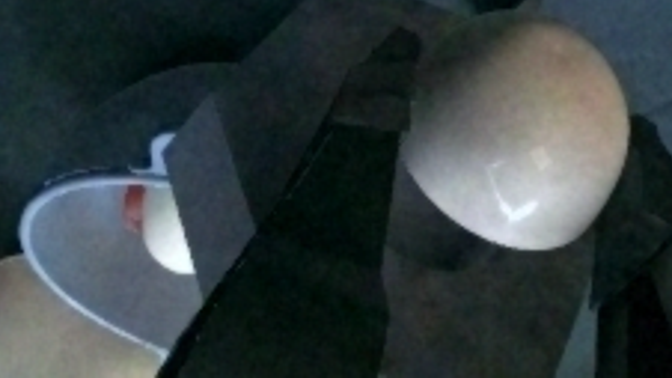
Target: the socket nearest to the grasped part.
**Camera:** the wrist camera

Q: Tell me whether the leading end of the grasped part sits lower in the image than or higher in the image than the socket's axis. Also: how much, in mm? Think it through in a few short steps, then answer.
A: Leading end at (496, 146), socket at (426, 163)
Gap along the axis ≈ 19.4 mm
Pushed straight in, it lands at (439, 187)
Its miss has a component of 26.6 px down in the image
Scale that way ≈ 5.5 px/mm
Offset = 26.6 / 5.5 = 4.8 mm
Answer: Lower, 4.8 mm

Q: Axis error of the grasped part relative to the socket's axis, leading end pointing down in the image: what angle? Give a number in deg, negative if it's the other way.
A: 13

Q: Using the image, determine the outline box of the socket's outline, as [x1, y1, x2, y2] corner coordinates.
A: [336, 70, 510, 271]

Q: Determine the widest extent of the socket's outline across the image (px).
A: 216 px

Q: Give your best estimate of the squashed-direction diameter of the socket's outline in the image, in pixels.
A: 155 px

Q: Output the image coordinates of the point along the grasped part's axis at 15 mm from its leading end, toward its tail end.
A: (531, 96)

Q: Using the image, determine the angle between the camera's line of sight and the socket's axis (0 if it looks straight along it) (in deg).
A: 41°

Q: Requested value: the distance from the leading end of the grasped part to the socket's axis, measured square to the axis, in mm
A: 4.9 mm
